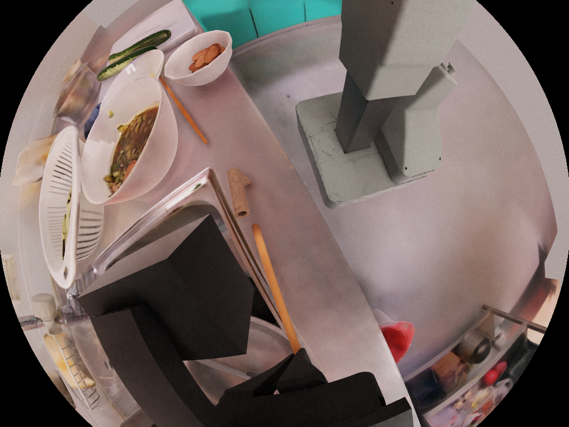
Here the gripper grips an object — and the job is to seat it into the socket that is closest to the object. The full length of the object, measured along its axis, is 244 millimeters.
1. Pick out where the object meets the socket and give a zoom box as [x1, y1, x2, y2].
[200, 190, 300, 290]
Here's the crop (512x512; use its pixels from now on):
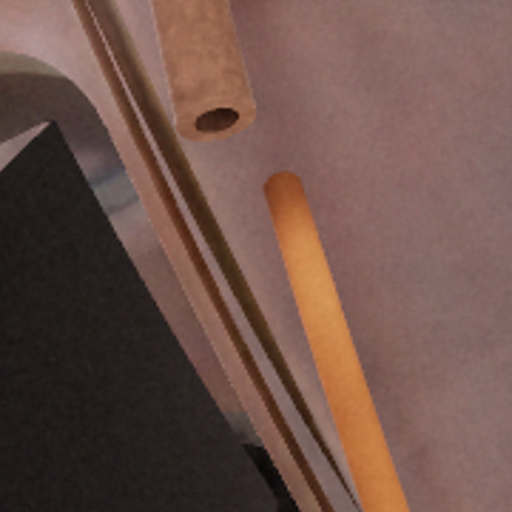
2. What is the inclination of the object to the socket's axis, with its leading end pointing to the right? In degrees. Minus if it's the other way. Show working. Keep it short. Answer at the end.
Leading end at x=279, y=178
50 mm back along its center line: x=366, y=451
If it were straight, that would be at x=360, y=452
The difference has a component of 6.6 px to the right
At about 6.29 px/mm, that's 6.6 / 6.29 = 1.0 mm
Its rear end leans asin(1.0 / 50) = 1° that way, so its leading end points to the left
Final answer: -1
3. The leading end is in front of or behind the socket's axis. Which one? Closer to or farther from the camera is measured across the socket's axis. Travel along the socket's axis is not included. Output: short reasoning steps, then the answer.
Leading end at x=279, y=178, socket at x=216, y=120
Gap along the axis ≈ 7.9 mm
Pushed straight in, it lands at x=269, y=139
Its miss has a component of 31.7 px away from the viewer
Scale that way ≈ 2.75 px/mm
Offset = 31.7 / 2.75 = 11.5 mm
Final answer: behind
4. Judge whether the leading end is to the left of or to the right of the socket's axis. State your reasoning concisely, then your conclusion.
Leading end at x=279, y=178, socket at x=216, y=120
Gap along the axis ≈ 7.9 mm
Pushed straight in, it lands at x=269, y=139
Its miss has a component of 46.1 px to the right
Scale that way ≈ 5.75 px/mm
Offset = 46.1 / 5.75 = 8.0 mm
Final answer: right
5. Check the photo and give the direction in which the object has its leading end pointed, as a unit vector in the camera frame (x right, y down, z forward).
[-0.32, -0.85, 0.42]
